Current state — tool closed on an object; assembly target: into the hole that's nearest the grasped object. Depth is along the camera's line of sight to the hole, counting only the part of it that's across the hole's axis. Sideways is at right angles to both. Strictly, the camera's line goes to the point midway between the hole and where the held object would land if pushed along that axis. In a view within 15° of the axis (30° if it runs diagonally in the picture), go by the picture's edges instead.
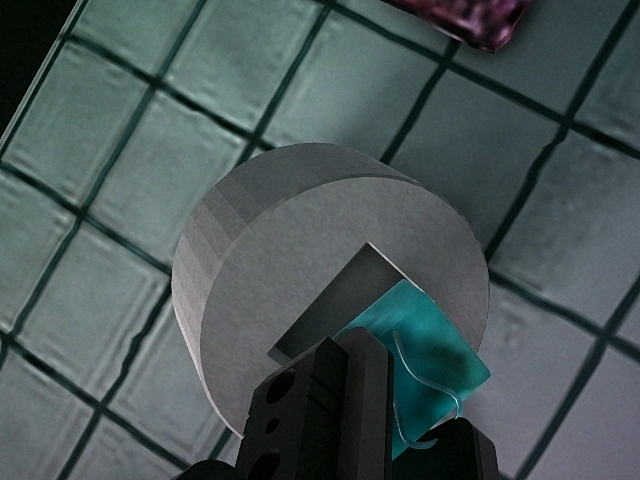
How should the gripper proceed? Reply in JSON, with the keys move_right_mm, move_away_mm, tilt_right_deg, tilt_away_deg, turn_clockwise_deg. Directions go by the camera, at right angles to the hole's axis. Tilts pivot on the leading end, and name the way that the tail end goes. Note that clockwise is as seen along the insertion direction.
{"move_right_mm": 0.2, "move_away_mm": -2.2, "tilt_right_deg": 0, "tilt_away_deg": 10, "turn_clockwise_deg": -10}
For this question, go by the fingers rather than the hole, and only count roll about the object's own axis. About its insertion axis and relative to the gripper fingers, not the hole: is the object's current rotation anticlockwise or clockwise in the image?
clockwise
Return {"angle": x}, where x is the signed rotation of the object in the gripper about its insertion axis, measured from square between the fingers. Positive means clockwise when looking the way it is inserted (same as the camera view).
{"angle": 8.5}
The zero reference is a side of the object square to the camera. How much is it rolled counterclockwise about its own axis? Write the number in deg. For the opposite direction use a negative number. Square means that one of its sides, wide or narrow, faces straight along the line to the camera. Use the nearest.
-2.6
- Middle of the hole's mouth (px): (353, 327)
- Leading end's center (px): (376, 354)
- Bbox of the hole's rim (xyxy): [265, 240, 436, 409]
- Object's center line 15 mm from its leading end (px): (400, 382)
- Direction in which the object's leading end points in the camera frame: [-0.23, -0.19, 0.95]
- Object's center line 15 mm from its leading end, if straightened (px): (408, 391)
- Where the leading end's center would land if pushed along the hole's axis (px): (358, 334)
